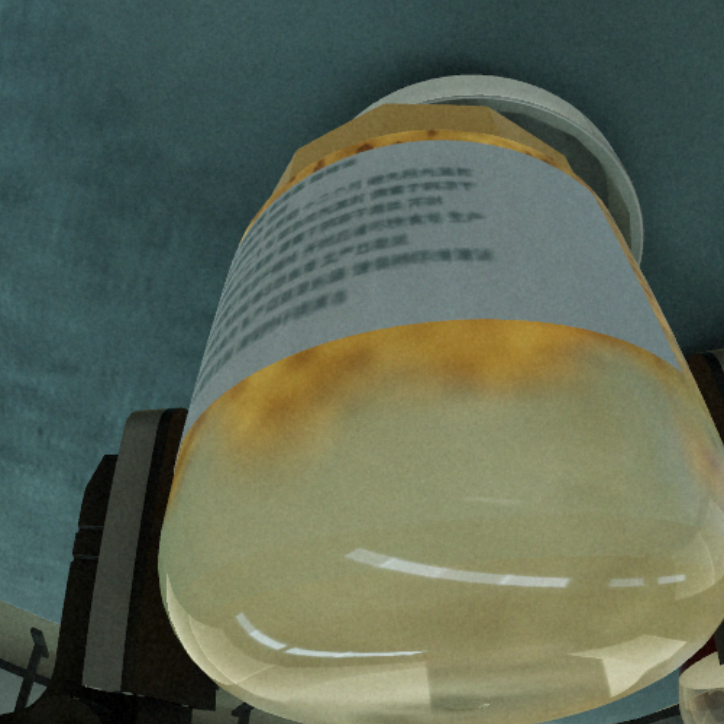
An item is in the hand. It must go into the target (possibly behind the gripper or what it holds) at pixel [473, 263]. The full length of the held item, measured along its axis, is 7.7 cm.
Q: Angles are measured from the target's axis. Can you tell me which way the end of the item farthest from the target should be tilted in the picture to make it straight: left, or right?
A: Left

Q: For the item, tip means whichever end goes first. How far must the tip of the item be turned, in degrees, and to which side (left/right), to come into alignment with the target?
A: 4 degrees, right

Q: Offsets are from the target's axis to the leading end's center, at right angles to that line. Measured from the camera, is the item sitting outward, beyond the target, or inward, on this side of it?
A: Inward

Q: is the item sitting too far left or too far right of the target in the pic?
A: too far left

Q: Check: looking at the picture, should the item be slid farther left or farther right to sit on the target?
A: Farther right

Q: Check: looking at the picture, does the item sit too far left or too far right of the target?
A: Too far left

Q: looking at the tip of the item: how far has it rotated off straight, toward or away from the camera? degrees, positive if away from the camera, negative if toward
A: -2°

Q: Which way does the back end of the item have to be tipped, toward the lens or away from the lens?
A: Toward the lens
